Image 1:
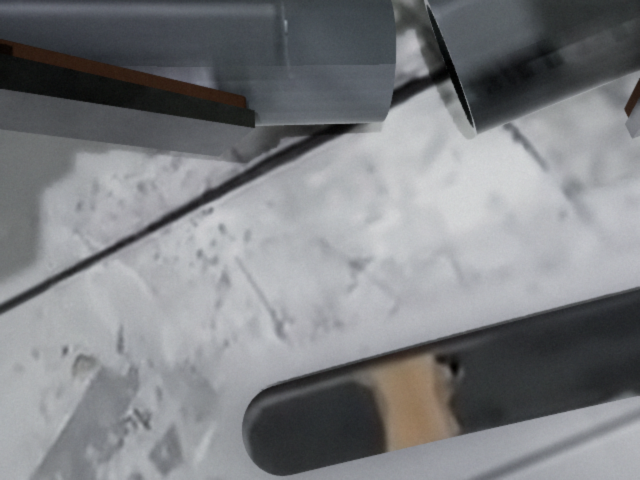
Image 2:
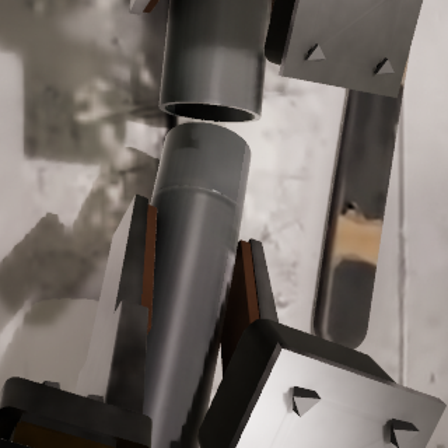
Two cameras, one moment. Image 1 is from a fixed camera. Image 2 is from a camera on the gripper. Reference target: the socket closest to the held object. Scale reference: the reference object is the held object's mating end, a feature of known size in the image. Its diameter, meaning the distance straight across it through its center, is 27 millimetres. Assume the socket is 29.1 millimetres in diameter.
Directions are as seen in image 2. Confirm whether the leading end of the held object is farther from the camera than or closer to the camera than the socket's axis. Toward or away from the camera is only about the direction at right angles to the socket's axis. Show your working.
Image 2: leading end at [208, 149], socket at [209, 111]
Image 1: leading end at [382, 59], socket at [452, 66]
Let g be the gap along the axis, d the offset away from image 2's camera, and s the offset to the right in image 2
s ≈ 0.7 mm
In image 2 it looks 11.4 mm out along the axis: 0.98 g + 0.17 d = 11.4
In image 1 it looks -7.2 mm across the axis (down is positive): 0.71 d + 0.71 s = -7.2
Solving: g = 13.5 mm, d = -10.8 mm
Answer: Closer

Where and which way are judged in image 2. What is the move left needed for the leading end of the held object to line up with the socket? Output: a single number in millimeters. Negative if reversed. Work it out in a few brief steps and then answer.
Leading end at [208, 149], socket at [209, 111]
Gap along the axis ≈ 13.5 mm
Pushed straight in, it lands at [212, 105]
Its miss has a component of 2.1 px right
Scale that way ≈ 3.18 px/mm
Offset = 2.1 / 3.18 = 0.7 mm
Answer: 0.7

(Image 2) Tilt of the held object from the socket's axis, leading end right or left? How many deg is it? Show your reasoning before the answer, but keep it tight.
Leading end at [208, 149]
50 mm back along its center line: [174, 298]
If it were straight, that would be at [190, 313]
The difference has a component of 17.3 px left
At about 3.5 px/mm, that's 17.3 / 3.5 = 4.9 mm
Its tail end leans asin(4.9 / 50) = 6° that way, so its leading end points right
Answer: 6° right

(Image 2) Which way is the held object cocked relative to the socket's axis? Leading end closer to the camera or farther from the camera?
Farther
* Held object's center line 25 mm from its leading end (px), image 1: [265, 58]
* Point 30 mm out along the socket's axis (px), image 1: [329, 119]
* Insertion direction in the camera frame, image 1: [0.91, -0.36, -0.21]
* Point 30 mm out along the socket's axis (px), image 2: [200, 204]
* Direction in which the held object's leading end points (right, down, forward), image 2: [0.19, -0.84, 0.50]
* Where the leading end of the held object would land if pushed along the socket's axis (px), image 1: [441, 32]
